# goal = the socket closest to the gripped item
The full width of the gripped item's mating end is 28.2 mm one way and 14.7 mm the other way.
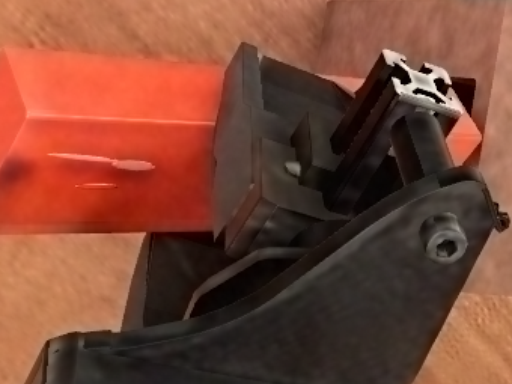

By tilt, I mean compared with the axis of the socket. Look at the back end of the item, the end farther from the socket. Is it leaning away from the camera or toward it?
Toward it

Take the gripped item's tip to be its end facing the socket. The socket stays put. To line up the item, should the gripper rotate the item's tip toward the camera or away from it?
Rotate the tip 6° toward the camera.

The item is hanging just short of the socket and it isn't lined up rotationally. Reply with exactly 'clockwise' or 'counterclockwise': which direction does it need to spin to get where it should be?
counterclockwise

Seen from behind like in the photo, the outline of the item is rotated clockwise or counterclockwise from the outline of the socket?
clockwise

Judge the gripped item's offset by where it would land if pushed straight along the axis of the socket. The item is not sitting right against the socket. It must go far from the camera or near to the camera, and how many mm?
Far from the camera, by 2 mm.

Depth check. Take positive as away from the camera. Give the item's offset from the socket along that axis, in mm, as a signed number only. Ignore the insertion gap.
-2

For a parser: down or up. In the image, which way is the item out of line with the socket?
down

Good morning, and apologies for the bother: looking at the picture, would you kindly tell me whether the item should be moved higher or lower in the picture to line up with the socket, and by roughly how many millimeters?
Higher, by 2 mm

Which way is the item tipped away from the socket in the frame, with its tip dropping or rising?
rising

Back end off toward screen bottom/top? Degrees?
Toward screen bottom, 5°

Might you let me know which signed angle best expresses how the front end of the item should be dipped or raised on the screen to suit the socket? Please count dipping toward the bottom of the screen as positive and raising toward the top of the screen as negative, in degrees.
+5°

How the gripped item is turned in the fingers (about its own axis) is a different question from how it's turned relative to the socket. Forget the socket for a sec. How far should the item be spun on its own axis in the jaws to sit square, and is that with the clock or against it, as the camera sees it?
6 degrees against the clock

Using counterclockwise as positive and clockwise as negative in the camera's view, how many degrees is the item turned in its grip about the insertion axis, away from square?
-6°

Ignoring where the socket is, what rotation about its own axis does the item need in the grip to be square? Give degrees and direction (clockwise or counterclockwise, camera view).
6° counterclockwise
